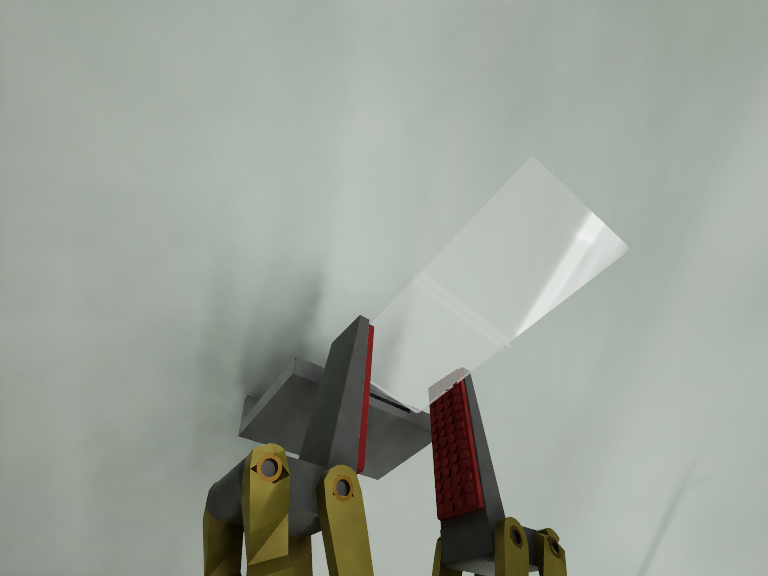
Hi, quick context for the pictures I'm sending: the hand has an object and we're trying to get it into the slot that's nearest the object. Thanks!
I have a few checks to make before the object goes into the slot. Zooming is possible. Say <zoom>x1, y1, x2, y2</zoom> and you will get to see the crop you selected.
<zoom>220, 40, 660, 480</zoom>
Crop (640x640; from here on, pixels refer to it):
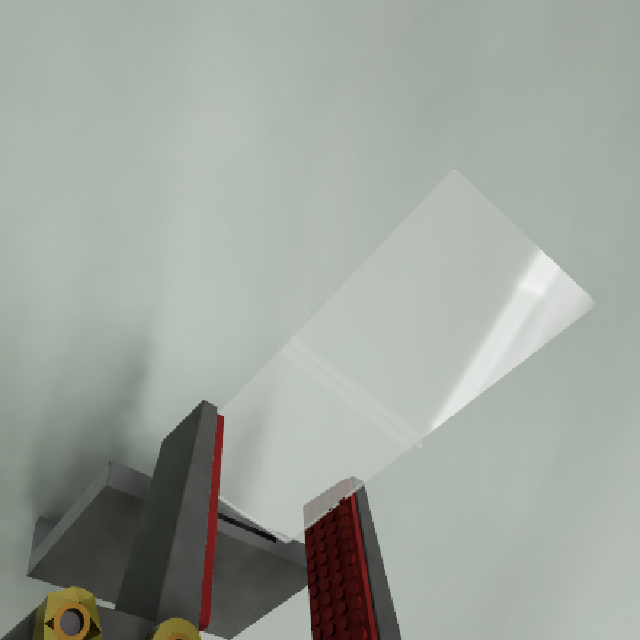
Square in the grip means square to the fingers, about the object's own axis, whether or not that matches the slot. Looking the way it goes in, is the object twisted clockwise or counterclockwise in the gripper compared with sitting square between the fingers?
It's twisted clockwise in the gripper.
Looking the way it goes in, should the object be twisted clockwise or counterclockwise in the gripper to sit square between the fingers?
It should be twisted counterclockwise in the gripper.
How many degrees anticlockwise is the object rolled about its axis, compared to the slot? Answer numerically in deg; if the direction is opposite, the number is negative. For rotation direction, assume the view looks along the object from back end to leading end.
-12
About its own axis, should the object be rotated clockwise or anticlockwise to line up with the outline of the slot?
anticlockwise
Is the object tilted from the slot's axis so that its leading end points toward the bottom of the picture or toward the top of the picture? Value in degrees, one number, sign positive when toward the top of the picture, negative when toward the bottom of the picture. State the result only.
0
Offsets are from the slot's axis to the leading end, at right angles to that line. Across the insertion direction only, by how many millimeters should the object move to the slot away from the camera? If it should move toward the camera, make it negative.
+1.5 mm
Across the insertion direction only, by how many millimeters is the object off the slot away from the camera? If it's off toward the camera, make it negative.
-1.5 mm
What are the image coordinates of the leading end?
[230, 504]
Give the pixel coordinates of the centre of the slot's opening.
[220, 516]
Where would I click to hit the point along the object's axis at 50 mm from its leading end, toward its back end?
[338, 408]
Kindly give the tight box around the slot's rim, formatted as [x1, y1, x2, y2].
[156, 486, 277, 543]
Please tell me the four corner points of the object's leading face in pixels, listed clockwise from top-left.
[170, 463], [287, 540], [287, 544], [168, 466]
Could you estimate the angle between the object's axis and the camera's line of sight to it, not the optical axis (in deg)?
52°
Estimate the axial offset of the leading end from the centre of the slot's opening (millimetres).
7.4 mm
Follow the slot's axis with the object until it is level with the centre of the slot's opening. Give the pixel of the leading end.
[216, 516]
